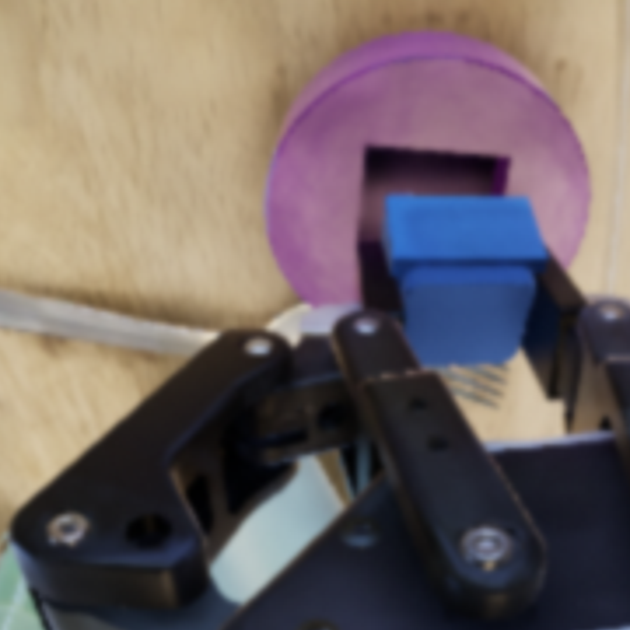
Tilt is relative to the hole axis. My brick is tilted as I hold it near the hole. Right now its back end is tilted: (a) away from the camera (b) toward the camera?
a
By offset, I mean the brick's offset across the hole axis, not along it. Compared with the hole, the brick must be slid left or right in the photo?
Left
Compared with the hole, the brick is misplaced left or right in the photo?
Right
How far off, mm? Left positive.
-2.8 mm
